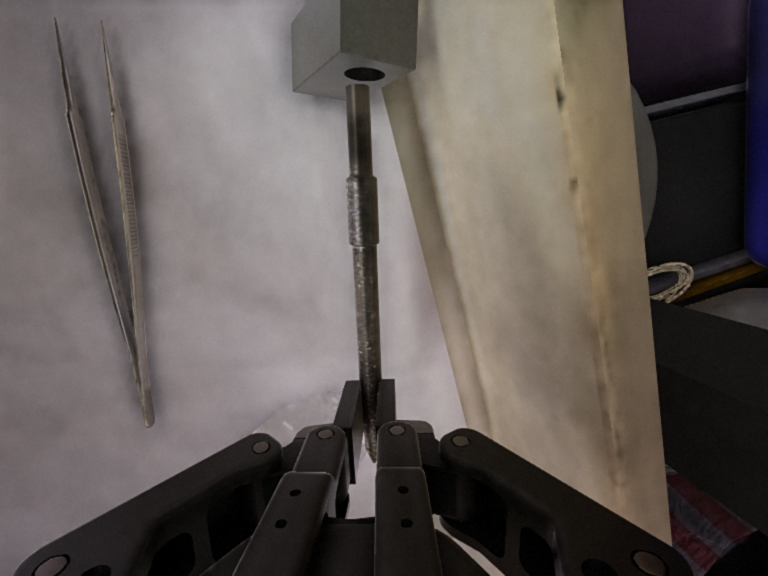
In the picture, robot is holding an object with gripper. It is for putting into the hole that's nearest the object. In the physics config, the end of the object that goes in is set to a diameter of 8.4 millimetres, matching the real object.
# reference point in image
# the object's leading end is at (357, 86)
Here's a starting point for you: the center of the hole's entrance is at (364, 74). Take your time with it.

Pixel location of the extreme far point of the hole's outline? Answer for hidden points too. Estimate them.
(364, 81)

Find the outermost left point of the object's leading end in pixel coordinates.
(344, 86)

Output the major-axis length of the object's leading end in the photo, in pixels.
25

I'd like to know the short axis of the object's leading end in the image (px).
6

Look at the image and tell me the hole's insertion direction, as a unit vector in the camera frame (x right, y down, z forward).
[0.03, -0.98, -0.21]

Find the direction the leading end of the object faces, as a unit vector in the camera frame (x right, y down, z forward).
[-0.03, -0.97, -0.25]

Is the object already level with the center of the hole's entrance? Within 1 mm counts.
No

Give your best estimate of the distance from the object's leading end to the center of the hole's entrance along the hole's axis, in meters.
0.0043

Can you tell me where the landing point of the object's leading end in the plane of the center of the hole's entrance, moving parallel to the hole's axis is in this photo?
(357, 72)

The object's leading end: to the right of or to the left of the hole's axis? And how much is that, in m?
0.0025 m left

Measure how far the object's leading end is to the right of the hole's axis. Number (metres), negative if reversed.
-0.0025

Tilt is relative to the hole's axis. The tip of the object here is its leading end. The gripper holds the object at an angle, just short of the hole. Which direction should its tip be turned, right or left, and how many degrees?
Right, 3 degrees

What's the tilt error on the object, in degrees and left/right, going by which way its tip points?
3° left

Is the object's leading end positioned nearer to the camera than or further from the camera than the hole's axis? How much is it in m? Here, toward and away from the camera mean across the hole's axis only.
0.0014 m nearer

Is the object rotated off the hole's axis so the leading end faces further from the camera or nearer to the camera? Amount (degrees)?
2° nearer

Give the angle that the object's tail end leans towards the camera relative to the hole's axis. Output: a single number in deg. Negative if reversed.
-2
